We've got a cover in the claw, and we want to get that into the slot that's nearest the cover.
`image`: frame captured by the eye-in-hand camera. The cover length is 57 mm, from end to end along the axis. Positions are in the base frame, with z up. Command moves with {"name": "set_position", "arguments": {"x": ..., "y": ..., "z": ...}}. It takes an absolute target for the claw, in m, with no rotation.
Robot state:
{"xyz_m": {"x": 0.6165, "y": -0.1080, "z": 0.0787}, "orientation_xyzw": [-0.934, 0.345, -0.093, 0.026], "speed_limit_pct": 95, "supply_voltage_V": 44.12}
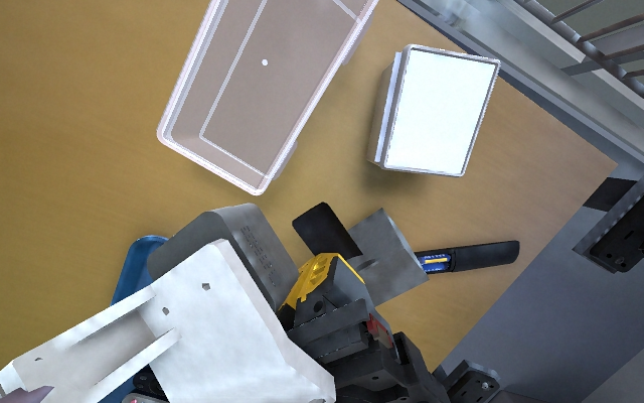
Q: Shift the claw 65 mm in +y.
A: {"name": "set_position", "arguments": {"x": 0.6165, "y": -0.0430, "z": 0.0787}}
